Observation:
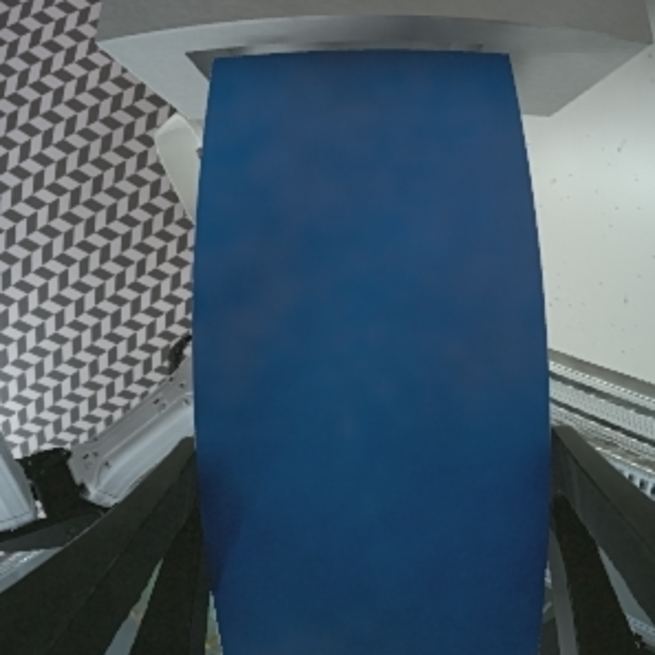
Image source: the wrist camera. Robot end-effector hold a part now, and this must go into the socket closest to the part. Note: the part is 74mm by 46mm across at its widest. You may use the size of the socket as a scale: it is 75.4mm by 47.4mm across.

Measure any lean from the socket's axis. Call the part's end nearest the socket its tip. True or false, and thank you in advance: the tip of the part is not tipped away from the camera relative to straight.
False
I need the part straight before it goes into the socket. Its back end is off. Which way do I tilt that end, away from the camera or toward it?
Away from the camera.
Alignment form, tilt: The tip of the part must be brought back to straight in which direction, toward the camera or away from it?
The tip must be brought back 11° toward the camera.
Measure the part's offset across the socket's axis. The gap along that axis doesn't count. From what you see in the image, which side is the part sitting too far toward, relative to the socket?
The right
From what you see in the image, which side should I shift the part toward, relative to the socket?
The left
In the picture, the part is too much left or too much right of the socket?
Too much right
